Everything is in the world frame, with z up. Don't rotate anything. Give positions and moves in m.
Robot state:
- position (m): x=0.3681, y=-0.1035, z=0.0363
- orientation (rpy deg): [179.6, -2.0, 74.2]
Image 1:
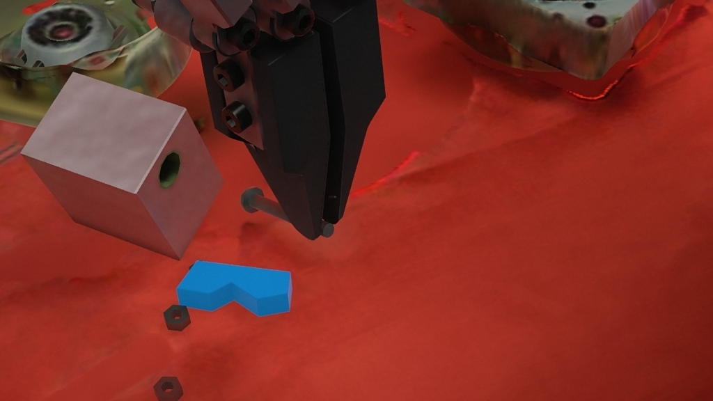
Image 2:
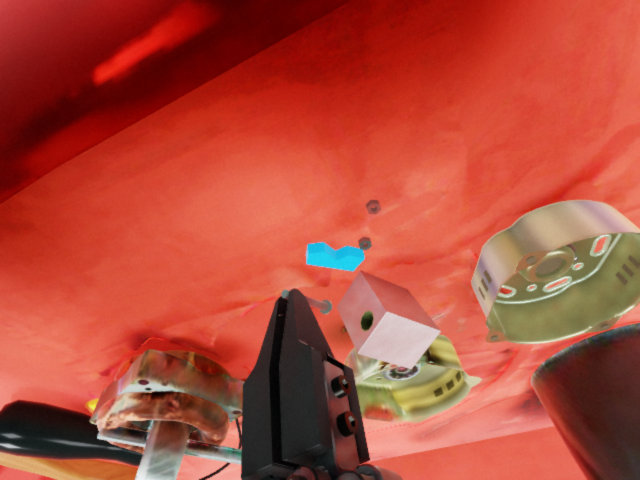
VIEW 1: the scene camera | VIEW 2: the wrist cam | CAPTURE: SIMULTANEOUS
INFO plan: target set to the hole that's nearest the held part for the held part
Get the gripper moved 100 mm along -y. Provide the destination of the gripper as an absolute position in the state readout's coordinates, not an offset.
x=0.3681, y=-0.2035, z=0.0363
